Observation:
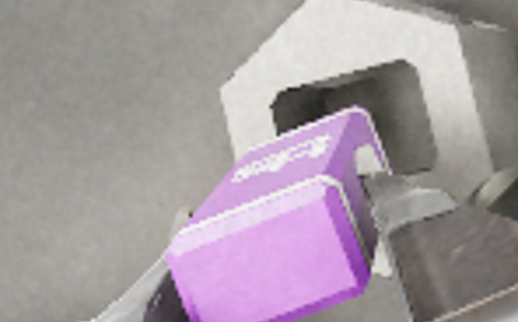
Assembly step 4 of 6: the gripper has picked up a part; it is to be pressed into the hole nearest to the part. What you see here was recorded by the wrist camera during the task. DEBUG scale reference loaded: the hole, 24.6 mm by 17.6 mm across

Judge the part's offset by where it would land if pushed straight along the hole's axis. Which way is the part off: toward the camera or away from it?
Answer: Away from the camera, 4.8 mm.

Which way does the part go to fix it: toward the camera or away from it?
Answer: Toward the camera, 4.8 mm.

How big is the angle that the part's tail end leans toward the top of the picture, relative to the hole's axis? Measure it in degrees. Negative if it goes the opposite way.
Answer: -8.3

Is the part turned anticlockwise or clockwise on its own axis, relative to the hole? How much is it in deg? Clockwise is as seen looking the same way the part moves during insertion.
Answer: Anticlockwise, 6.5 deg

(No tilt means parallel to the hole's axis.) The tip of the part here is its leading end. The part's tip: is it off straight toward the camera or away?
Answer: Away, by 11.1°.

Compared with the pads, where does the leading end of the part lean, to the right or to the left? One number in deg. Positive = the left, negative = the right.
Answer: 0.0
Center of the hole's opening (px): (352, 130)
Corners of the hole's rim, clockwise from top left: (266, 93), (414, 54), (441, 167), (292, 204)
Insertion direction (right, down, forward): [0.23, 0.11, 0.97]
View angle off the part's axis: 11.2 deg
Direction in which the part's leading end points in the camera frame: [0.02, 0.01, 1.00]
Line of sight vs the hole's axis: 16.6 deg
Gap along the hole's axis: 4.6 mm
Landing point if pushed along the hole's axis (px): (328, 162)
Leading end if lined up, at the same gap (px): (344, 131)
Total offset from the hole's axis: 6.3 mm
